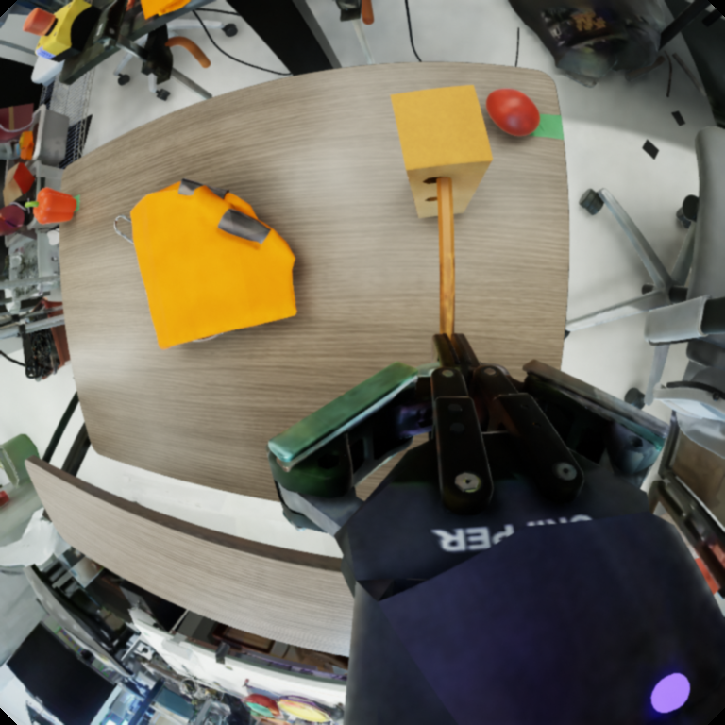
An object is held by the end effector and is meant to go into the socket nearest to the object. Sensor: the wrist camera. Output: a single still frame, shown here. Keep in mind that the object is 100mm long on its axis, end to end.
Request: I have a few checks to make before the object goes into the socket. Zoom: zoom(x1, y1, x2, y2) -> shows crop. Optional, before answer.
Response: zoom(400, 150, 500, 250)
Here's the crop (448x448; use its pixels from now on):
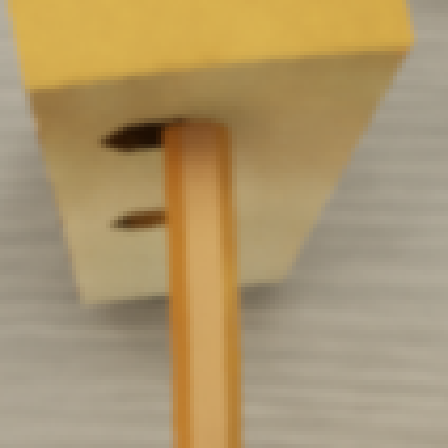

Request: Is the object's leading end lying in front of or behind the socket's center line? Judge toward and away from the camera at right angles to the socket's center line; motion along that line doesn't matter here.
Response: in front

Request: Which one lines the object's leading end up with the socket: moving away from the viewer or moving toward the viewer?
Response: away

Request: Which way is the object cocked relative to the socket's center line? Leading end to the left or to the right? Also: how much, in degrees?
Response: right, 7 degrees

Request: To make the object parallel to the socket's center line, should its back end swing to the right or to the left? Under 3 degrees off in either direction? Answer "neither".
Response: right

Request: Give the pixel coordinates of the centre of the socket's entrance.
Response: (153, 135)

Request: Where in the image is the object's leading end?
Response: (195, 124)

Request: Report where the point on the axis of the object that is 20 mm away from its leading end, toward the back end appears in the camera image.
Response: (204, 302)

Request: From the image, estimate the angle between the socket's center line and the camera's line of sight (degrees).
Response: 75 degrees

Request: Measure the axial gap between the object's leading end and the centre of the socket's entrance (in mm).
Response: 0.5 mm

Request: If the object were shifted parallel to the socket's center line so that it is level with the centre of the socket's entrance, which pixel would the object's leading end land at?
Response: (195, 120)

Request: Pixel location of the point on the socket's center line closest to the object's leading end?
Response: (154, 139)

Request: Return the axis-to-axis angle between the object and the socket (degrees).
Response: 7 degrees
